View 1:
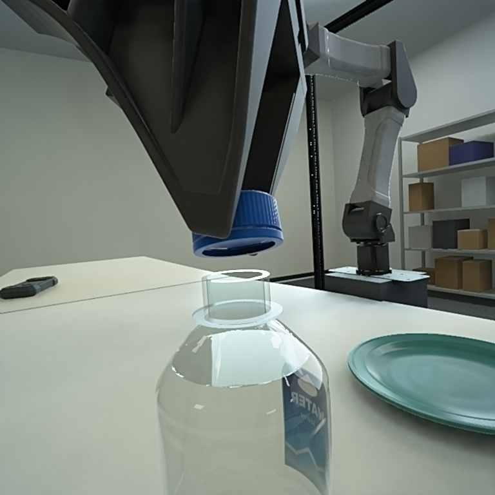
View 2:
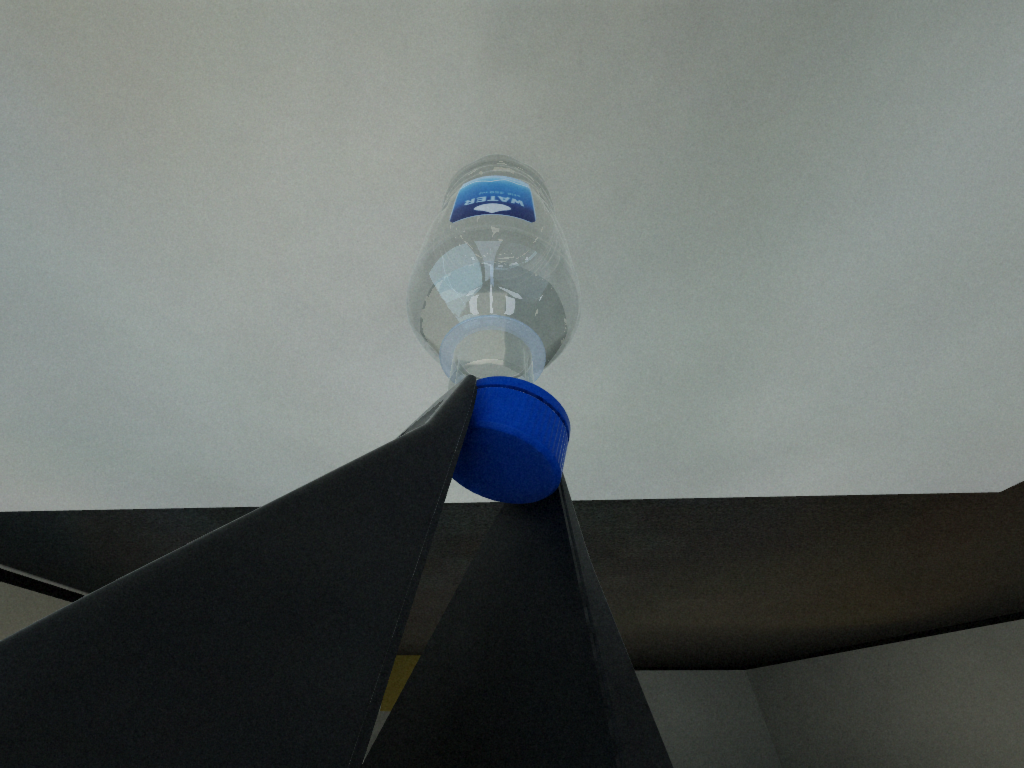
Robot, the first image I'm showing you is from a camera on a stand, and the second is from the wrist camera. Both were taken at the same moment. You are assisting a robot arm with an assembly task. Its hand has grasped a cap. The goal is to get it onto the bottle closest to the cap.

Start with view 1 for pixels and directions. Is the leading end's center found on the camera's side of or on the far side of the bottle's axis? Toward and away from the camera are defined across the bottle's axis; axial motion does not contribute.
Camera's side
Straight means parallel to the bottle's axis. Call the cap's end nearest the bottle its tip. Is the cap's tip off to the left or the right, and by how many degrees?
The right, 4°
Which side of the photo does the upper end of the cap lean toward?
The left.
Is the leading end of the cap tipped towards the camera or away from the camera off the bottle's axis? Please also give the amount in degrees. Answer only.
15° towards
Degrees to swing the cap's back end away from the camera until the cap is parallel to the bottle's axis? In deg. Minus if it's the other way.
-15
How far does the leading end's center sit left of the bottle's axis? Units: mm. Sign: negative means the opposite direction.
-1.8
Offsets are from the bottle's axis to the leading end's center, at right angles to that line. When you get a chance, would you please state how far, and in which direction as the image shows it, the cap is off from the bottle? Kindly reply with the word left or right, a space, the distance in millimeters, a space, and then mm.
right 1.8 mm
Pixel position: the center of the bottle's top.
(235, 275)
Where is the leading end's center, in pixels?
(238, 249)
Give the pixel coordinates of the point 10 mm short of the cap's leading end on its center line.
(235, 220)
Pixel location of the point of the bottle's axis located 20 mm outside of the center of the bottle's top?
(231, 218)
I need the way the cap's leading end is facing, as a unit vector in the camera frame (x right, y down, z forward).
[0.14, 0.97, -0.19]
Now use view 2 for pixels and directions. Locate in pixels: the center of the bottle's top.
(491, 391)
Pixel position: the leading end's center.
(511, 421)
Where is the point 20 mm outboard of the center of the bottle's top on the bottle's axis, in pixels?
(488, 453)
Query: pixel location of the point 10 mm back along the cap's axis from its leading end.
(501, 451)
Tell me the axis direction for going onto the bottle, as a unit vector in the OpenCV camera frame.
[-0.01, -0.71, 0.70]
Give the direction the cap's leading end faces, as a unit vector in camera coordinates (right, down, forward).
[0.25, -0.64, 0.73]
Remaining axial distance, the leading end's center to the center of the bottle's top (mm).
9.6 mm
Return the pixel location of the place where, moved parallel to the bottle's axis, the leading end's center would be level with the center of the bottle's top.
(511, 393)
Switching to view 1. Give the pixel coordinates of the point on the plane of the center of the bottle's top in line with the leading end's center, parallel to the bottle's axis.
(240, 277)
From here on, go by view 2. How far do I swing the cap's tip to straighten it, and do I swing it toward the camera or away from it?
4°, toward the camera
